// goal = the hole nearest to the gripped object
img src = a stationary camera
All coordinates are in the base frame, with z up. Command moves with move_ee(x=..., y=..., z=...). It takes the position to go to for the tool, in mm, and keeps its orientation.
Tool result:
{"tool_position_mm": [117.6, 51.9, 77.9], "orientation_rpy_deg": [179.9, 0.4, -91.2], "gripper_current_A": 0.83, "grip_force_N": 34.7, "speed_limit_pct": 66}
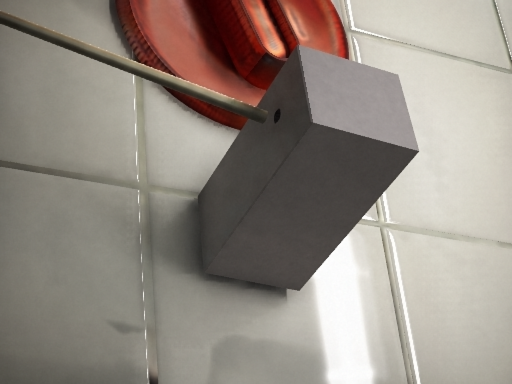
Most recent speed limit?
66%

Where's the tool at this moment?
[117.6, 51.9, 77.9]
